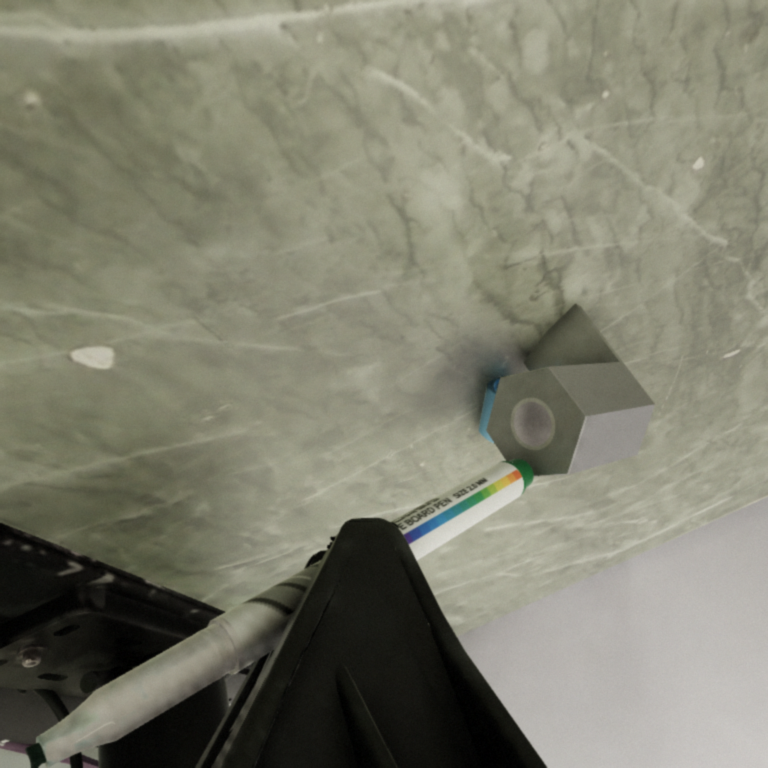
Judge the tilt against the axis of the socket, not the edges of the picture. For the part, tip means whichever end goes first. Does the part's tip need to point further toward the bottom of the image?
Yes
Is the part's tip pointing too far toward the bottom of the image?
No
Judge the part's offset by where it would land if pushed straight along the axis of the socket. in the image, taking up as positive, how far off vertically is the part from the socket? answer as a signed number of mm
-12.9 mm
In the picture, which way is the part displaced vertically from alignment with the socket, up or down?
Down
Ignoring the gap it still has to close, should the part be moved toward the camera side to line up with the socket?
Yes
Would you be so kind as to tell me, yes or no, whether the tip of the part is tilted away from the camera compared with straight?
Yes
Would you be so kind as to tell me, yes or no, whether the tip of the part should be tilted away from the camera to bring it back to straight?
No
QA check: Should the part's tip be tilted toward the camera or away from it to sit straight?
The tip should be tilted 2° toward the camera.
